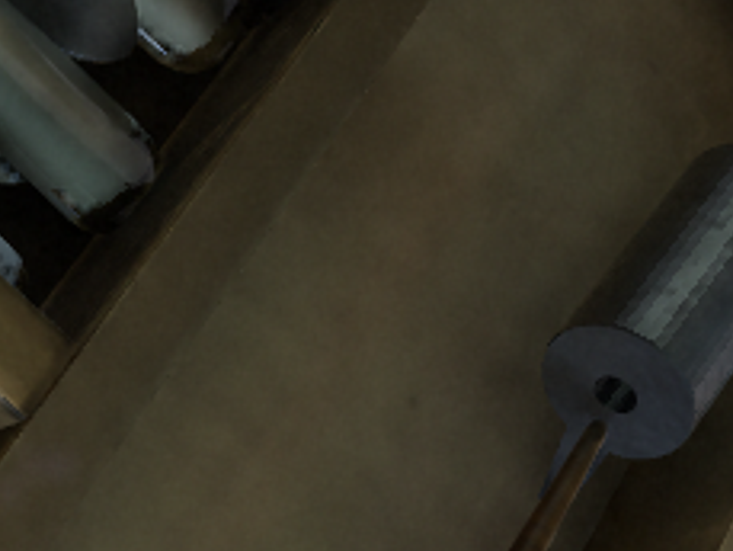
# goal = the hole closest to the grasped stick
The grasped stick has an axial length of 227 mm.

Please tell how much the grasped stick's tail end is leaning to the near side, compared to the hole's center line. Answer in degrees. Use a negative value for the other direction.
2
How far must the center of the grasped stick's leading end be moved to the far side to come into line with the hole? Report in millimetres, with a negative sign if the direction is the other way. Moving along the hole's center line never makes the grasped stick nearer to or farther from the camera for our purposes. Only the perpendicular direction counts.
-3.7
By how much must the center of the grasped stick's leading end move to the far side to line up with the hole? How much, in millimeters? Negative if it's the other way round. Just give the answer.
-3.7
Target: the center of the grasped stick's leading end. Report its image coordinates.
x=599, y=424
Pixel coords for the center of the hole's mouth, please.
x=615, y=394
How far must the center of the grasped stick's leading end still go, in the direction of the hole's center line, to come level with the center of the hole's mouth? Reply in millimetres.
3.3 mm
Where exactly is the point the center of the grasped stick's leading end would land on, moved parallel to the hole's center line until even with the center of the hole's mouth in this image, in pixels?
x=609, y=411
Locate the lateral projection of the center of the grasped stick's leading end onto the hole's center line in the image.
x=605, y=408
